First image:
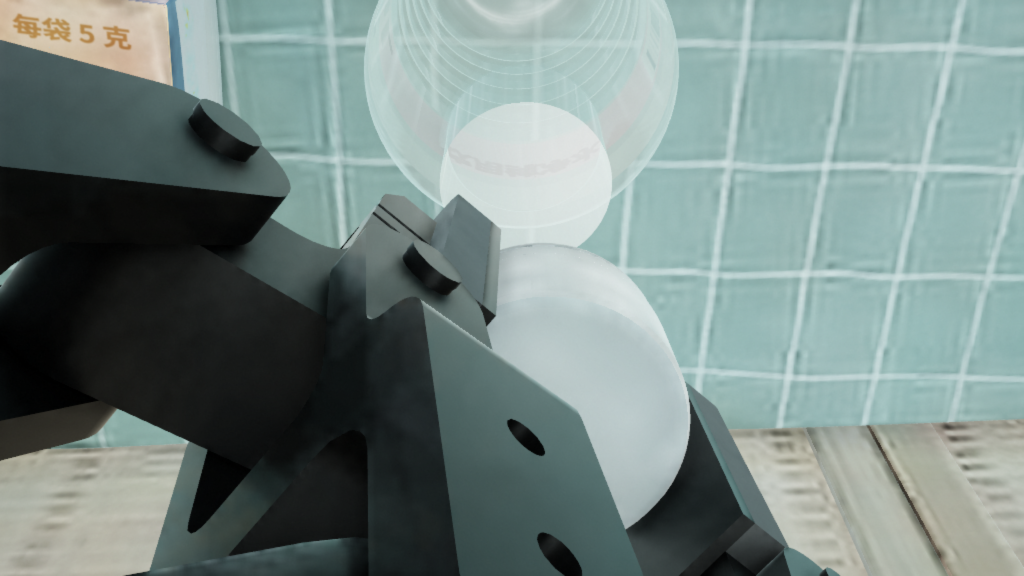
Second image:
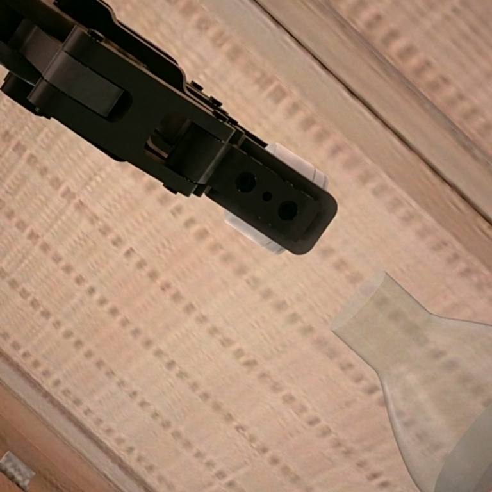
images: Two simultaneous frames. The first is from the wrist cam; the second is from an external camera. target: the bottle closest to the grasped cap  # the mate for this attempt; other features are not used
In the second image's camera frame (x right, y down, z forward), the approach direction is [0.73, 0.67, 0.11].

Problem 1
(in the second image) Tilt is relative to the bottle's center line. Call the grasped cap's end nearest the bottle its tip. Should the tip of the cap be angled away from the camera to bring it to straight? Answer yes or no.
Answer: no
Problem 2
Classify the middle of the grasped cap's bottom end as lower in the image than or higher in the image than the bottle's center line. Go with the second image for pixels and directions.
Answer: higher
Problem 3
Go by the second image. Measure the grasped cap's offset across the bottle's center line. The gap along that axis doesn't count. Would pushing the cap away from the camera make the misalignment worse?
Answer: Yes
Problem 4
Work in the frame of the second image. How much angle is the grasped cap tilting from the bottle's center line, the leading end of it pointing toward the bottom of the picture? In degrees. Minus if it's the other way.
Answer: -8.8
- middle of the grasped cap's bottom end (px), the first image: (540, 358)
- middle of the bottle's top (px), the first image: (525, 186)
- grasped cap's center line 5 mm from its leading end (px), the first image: (542, 373)
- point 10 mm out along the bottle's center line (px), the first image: (526, 212)
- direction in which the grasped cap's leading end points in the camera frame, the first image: [-0.01, -0.30, 0.96]
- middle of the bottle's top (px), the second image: (357, 300)
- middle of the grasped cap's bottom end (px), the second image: (301, 215)
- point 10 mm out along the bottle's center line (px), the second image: (335, 279)
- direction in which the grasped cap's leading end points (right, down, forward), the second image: [0.82, 0.54, 0.21]
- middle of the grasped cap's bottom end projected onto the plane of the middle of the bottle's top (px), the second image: (370, 279)
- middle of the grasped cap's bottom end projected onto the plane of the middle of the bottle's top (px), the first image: (535, 252)
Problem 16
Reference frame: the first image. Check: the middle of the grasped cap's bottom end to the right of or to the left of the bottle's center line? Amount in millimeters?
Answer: right, 0.9 mm
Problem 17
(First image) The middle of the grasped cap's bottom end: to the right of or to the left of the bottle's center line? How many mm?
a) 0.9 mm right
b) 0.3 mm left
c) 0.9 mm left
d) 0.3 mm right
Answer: a
